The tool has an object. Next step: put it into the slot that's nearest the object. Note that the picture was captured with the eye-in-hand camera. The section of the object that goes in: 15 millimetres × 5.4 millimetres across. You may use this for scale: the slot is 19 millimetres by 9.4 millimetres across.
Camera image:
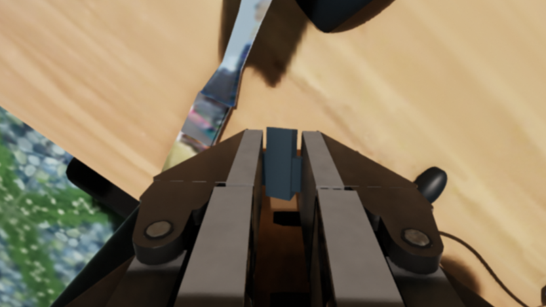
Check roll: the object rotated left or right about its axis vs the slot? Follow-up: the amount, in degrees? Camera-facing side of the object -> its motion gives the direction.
24 deg left
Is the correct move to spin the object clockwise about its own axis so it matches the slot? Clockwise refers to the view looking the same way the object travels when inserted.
No
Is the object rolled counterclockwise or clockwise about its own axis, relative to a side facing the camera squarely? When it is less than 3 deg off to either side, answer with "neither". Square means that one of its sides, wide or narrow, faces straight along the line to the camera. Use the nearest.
Clockwise
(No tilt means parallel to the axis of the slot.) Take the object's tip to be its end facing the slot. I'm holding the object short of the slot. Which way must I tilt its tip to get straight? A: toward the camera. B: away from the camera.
B
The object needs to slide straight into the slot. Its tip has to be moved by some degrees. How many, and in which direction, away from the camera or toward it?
7 degrees, away from the camera.
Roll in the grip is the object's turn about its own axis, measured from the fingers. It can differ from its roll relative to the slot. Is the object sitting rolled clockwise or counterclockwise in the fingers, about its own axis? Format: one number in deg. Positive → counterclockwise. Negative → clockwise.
-24
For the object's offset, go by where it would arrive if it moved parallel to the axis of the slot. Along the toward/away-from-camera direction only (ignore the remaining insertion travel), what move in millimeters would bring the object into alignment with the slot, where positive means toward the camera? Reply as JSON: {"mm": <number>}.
{"mm": -7}
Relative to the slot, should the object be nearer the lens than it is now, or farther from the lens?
Farther
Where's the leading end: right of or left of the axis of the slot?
Left
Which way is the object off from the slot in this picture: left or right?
left
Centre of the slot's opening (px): [298, 218]
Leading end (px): [280, 195]
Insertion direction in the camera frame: [-0.01, 0.95, 0.30]
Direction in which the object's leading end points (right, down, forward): [-0.02, 0.98, 0.18]
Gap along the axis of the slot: 14 mm
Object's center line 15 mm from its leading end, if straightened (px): [281, 155]
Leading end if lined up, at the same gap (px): [299, 187]
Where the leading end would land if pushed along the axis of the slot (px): [279, 228]
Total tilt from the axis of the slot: 7 deg
